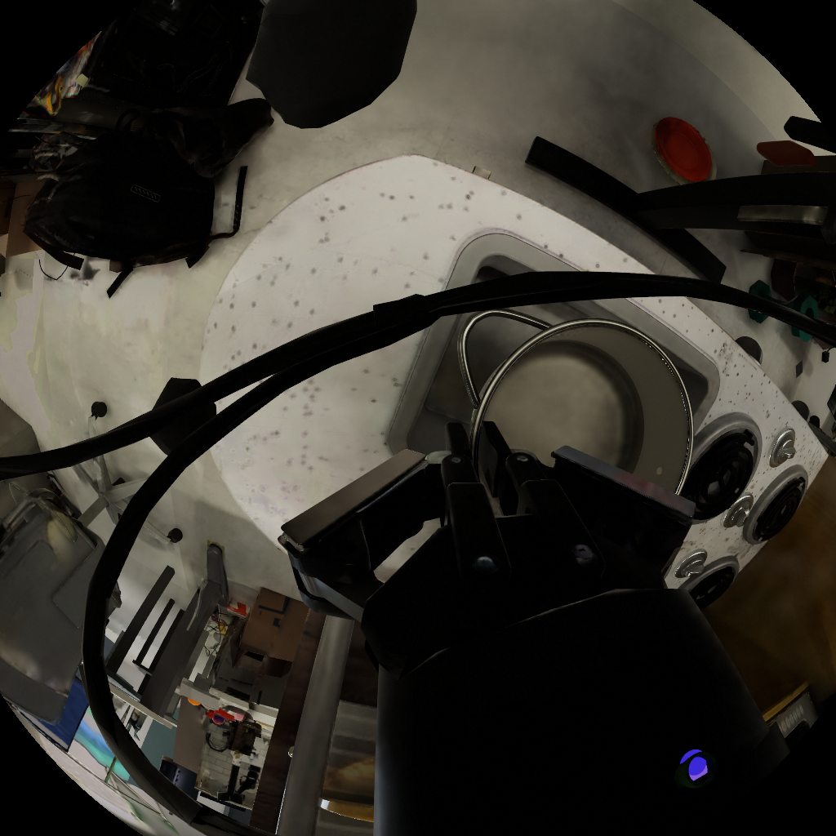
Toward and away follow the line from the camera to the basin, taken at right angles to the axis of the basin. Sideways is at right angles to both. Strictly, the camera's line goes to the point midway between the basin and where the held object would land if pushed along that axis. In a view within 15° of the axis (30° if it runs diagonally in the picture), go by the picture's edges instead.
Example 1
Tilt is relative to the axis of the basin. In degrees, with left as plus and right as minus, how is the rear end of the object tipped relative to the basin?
-12°
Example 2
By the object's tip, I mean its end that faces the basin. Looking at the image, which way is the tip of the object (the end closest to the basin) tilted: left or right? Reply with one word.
left
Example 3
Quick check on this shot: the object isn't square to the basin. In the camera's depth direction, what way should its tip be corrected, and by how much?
Toward the camera, 15°
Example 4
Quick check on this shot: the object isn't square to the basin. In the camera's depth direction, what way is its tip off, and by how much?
Away from the camera, 15°
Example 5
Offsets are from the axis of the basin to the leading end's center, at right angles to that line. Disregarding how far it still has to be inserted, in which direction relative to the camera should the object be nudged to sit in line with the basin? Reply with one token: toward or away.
away
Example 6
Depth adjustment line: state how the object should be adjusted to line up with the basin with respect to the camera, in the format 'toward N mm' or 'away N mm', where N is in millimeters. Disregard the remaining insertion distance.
away 21.8 mm
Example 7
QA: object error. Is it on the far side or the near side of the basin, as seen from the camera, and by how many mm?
Near side, 21.8 mm
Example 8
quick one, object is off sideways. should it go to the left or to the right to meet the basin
to the right
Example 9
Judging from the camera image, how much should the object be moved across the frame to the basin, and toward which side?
18.7 mm toward the right
